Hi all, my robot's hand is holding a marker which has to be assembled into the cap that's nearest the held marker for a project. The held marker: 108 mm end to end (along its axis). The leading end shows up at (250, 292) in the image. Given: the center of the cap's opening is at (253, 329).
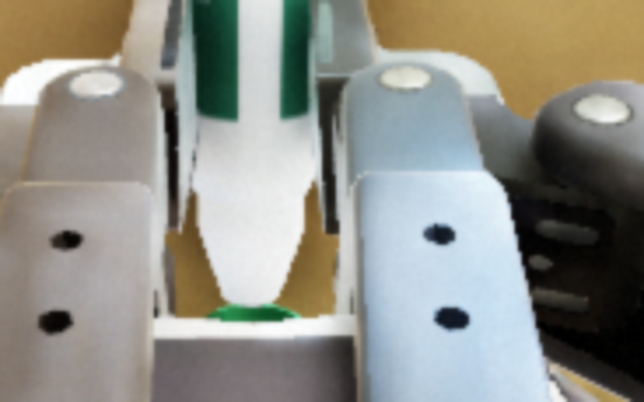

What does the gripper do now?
It's lined up and straight, so slide it straight in.
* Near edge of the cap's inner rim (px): (253, 356)
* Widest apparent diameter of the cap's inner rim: 102 px
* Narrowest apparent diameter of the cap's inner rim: 51 px
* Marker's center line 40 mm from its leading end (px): (252, 16)
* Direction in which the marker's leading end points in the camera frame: [0.00, 0.95, 0.31]
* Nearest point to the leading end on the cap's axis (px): (254, 293)
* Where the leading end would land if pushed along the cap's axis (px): (250, 328)
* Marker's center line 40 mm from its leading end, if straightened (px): (253, 17)
